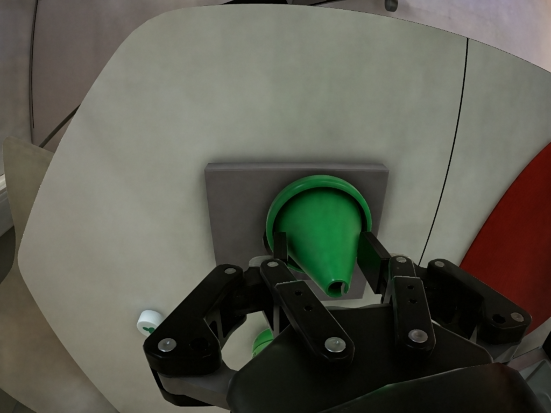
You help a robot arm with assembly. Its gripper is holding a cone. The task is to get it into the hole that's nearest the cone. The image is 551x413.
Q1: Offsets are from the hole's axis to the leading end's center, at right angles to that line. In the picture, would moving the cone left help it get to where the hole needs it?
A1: Yes
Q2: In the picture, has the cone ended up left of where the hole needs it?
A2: No
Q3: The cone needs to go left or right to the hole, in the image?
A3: Left
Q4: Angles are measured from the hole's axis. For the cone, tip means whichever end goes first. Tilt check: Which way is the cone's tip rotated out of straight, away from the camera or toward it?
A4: The tip is rotated 5° away from the camera.
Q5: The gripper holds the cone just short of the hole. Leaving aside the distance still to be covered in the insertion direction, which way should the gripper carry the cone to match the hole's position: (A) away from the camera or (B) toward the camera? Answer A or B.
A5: A
